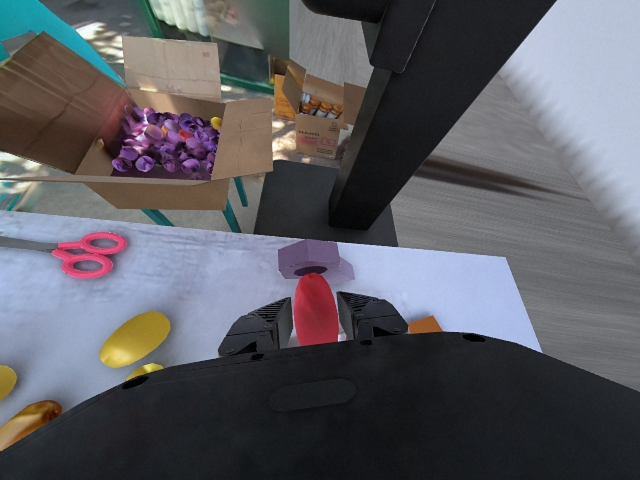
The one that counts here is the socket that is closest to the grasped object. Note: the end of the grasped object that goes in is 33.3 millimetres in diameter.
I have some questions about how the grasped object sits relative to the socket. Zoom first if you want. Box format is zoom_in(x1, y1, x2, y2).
zoom_in(240, 220, 380, 360)
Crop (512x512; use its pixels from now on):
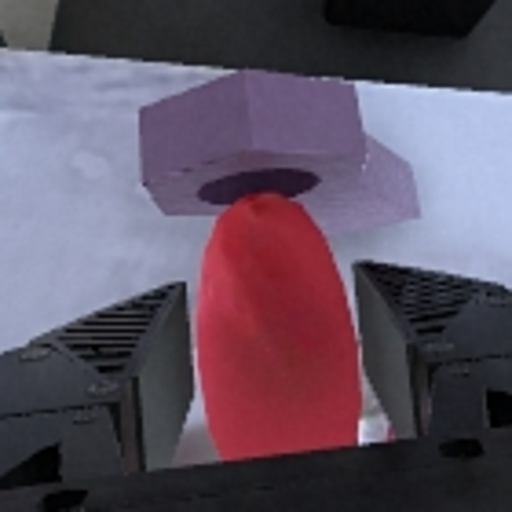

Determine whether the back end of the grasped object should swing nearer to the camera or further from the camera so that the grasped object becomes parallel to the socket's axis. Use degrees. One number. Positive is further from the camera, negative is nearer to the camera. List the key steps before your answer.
If it were straight, the grasped object would be seen about 75° from end-on
It's seen about 75° from end-on
Its back end leans 75 - 75 = 0°
Final answer: 0

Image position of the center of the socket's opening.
[258, 188]

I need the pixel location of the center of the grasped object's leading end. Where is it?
[258, 196]

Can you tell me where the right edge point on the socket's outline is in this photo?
[320, 180]

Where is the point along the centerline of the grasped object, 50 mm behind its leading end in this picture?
[283, 403]

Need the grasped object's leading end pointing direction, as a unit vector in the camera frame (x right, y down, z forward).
[-0.14, -0.89, 0.42]

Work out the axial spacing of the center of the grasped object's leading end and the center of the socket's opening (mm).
3.9 mm

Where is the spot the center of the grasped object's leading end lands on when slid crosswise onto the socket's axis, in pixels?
[260, 202]

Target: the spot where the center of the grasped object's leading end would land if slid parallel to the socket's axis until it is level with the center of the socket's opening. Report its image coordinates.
[257, 182]
